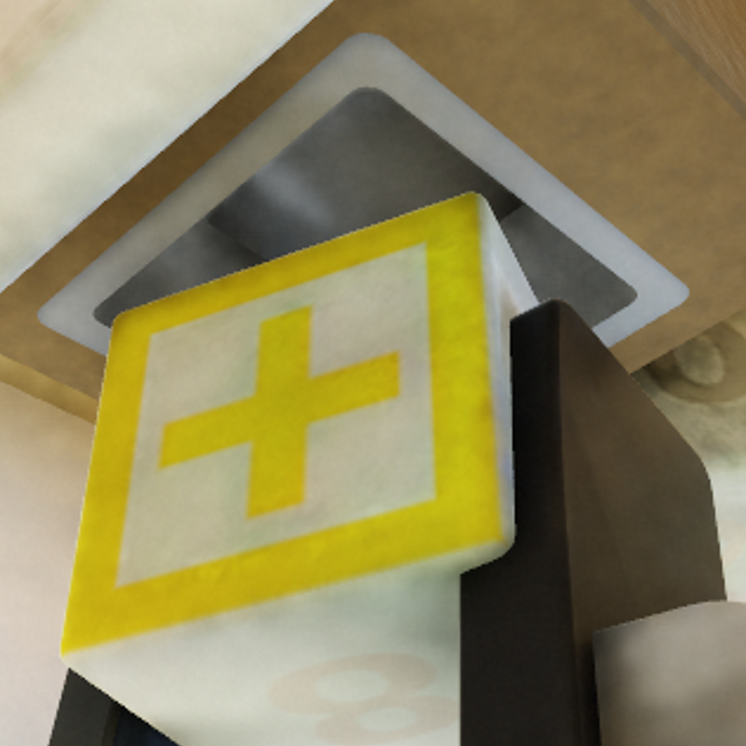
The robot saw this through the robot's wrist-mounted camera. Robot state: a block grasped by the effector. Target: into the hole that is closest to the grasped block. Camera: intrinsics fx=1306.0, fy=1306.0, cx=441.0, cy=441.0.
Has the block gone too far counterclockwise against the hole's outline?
No
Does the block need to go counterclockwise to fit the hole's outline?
Yes
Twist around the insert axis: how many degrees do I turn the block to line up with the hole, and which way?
21°, counterclockwise
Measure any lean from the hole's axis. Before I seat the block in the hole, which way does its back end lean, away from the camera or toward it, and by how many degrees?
Toward the camera, by 2 degrees.
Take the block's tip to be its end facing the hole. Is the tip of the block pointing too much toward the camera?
No
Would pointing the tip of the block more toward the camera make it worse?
No
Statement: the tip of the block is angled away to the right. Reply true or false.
true
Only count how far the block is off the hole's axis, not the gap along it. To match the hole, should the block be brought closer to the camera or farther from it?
Closer
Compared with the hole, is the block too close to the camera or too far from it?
Too far
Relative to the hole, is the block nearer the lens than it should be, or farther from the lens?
Farther
